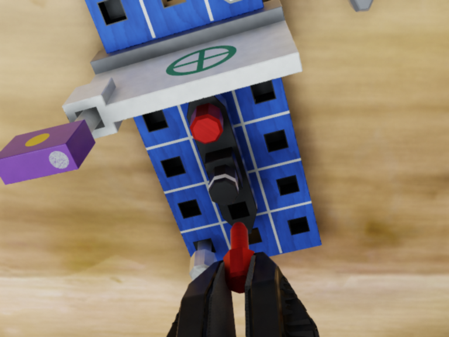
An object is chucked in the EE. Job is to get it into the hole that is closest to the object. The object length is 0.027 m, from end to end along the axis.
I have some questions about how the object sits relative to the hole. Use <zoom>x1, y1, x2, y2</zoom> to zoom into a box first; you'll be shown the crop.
<zoom>130, 120, 310, 300</zoom>
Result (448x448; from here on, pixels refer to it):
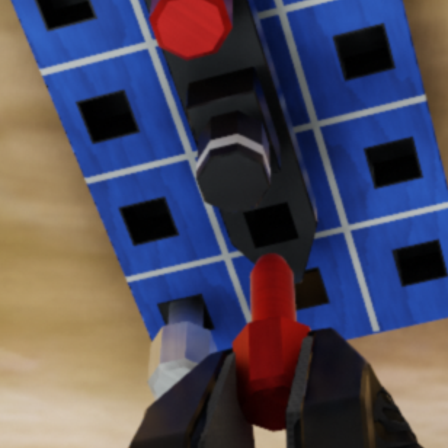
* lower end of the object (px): (271, 262)
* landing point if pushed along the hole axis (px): (268, 185)
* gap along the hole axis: 21 mm
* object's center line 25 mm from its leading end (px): (277, 396)

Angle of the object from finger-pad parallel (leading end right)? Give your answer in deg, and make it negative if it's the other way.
+0.6
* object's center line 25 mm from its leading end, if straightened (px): (274, 375)
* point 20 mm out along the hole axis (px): (273, 299)
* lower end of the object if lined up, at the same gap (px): (273, 304)

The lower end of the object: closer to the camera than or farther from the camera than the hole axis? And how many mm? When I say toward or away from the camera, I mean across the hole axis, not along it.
closer, 8 mm

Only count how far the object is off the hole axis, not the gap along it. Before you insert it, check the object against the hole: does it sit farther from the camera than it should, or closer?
Closer
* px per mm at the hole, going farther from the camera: 5.0
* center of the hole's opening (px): (271, 225)

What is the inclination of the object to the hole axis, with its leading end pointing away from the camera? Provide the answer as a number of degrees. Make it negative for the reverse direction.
-9.4

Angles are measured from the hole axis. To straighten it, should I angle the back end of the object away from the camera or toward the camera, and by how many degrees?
Toward the camera, 9.4 degrees
